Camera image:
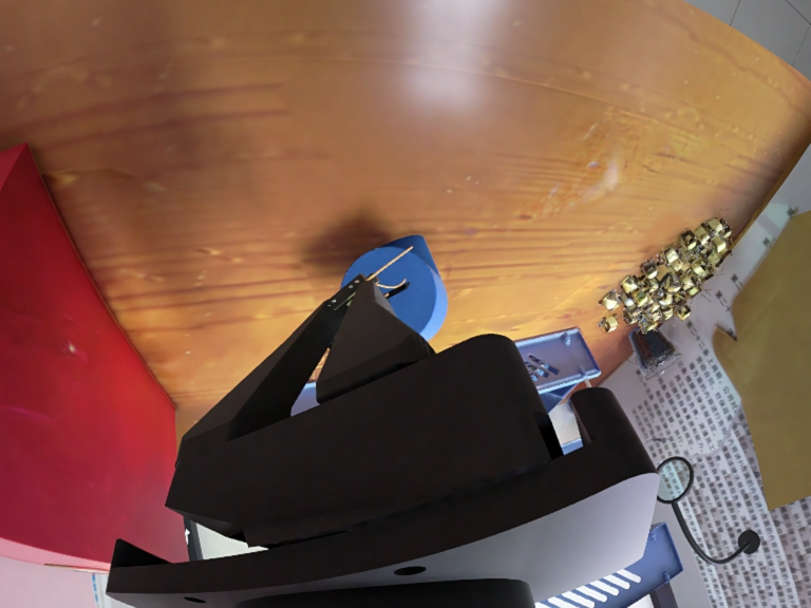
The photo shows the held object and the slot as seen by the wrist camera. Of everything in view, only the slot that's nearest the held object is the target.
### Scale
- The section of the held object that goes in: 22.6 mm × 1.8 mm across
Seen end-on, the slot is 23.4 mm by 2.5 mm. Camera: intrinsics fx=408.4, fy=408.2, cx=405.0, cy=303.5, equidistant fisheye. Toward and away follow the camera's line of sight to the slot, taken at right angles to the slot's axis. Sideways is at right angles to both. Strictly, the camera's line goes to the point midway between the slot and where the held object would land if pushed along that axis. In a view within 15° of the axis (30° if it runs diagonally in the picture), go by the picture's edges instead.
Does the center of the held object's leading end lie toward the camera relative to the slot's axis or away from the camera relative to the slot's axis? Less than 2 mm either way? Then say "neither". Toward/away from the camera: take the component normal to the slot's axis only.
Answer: toward

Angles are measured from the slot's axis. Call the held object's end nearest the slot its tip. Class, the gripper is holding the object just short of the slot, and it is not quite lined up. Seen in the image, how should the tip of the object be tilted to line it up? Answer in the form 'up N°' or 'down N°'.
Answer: down 9°

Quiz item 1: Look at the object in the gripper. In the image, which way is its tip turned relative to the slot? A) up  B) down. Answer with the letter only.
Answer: A
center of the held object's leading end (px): [386, 295]
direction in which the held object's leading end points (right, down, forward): [0.17, -0.09, 0.98]

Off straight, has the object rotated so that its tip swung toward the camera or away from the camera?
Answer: Away from the camera

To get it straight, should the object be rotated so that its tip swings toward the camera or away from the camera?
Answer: Toward the camera
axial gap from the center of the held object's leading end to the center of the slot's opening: 22.6 mm
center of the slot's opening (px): [385, 296]
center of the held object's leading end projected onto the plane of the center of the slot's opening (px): [400, 301]

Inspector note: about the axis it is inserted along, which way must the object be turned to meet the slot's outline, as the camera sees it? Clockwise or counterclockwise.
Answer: clockwise

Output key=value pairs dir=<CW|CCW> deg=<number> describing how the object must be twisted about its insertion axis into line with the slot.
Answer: dir=CW deg=11
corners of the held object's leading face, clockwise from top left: [367, 309], [404, 279], [405, 281], [368, 311]
